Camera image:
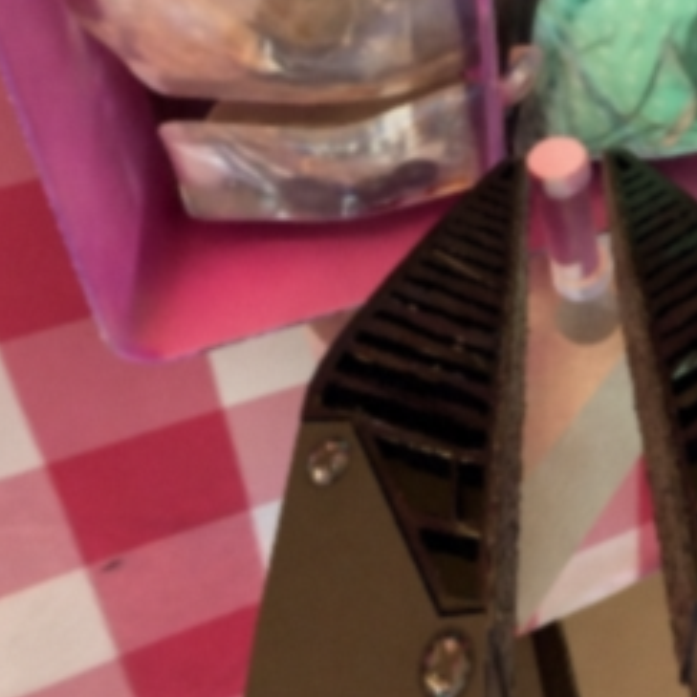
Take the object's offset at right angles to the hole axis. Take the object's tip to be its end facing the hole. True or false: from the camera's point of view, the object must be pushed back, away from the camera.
True
